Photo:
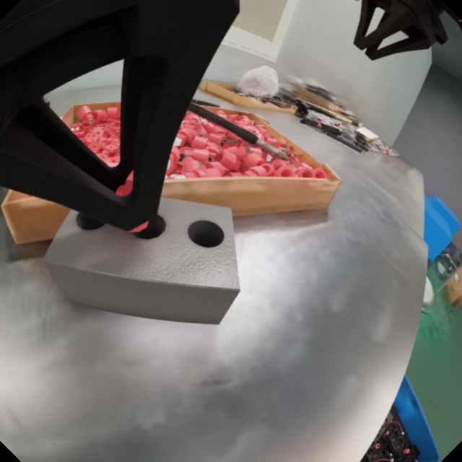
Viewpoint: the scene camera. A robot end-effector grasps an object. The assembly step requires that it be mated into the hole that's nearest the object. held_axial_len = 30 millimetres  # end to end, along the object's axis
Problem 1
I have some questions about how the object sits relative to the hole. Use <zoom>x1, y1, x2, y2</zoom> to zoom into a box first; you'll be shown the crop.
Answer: <zoom>70, 160, 210, 300</zoom>
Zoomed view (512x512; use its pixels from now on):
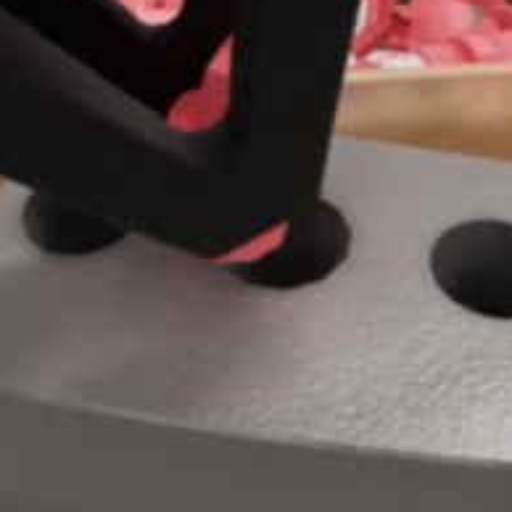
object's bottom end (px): (217, 218)
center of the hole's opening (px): (281, 235)
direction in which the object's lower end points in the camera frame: [-0.46, 0.74, 0.49]
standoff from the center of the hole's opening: 4.1 mm
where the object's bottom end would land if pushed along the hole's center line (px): (219, 242)
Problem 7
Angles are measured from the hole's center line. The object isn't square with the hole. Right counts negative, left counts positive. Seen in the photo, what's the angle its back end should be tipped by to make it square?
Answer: 15°
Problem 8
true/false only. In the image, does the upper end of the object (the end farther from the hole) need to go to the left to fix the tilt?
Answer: true
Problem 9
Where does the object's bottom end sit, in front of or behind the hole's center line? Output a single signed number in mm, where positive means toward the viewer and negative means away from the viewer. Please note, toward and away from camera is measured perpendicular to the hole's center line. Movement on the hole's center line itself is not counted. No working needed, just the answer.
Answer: 0.5
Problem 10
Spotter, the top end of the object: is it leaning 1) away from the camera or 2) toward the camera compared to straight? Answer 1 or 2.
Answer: 1
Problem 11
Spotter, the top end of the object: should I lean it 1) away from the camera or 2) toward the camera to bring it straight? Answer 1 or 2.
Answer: 2
